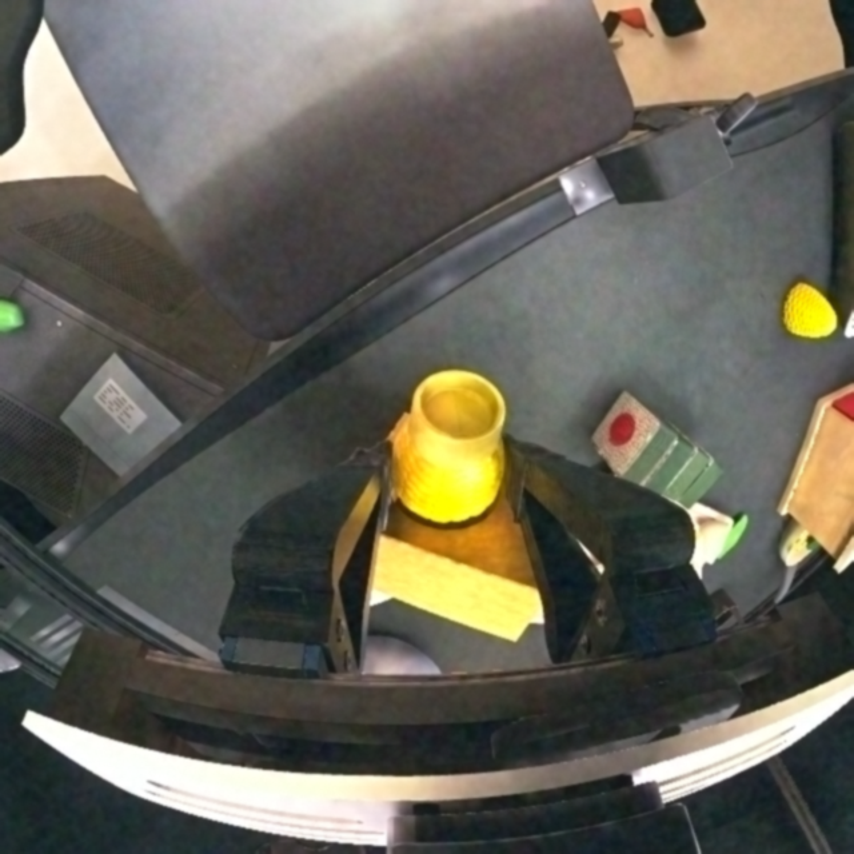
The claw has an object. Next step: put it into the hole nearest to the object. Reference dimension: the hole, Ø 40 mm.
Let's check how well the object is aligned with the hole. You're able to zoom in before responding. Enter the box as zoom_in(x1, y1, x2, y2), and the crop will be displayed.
zoom_in(320, 250, 580, 510)
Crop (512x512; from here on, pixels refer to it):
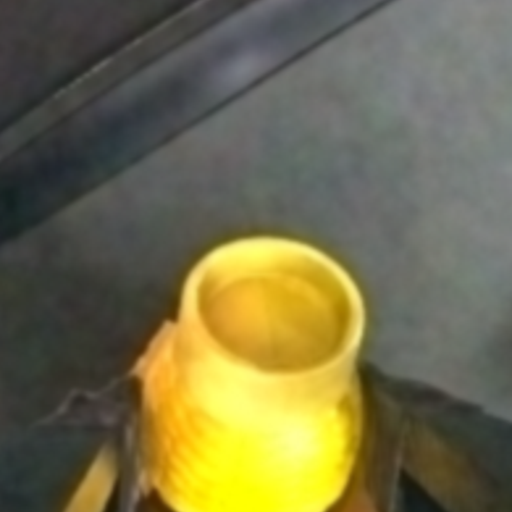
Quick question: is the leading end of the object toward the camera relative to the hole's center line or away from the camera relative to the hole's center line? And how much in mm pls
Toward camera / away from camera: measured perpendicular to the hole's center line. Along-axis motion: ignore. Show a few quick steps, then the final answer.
Leading end at [245, 442], hole at [245, 460]
Gap along the axis ≈ 5.1 mm
Pushed straight in, it lands at [242, 460]
Its miss has a component of 0.4 px toward the camera
Scale that way ≈ 4.19 px/mm
Offset = 0.4 / 4.19 = 0.1 mm
So: Toward, 0.1 mm
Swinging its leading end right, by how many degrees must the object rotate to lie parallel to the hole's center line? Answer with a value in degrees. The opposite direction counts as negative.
+2
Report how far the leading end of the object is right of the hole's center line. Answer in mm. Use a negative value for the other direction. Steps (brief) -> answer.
Leading end at [245, 442], hole at [245, 460]
Gap along the axis ≈ 5.1 mm
Pushed straight in, it lands at [242, 460]
Its miss has a component of 2.8 px left
Scale that way ≈ 5.52 px/mm
Offset = 2.8 / 5.52 = 0.5 mm
So: -0.5
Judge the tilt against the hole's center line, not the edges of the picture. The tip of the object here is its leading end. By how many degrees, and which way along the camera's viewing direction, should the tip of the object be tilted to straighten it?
11° toward the camera
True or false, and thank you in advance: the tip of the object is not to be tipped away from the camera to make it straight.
True
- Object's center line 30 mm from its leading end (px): [266, 340]
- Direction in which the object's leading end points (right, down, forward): [-0.07, 0.59, 0.80]
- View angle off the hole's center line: 40°
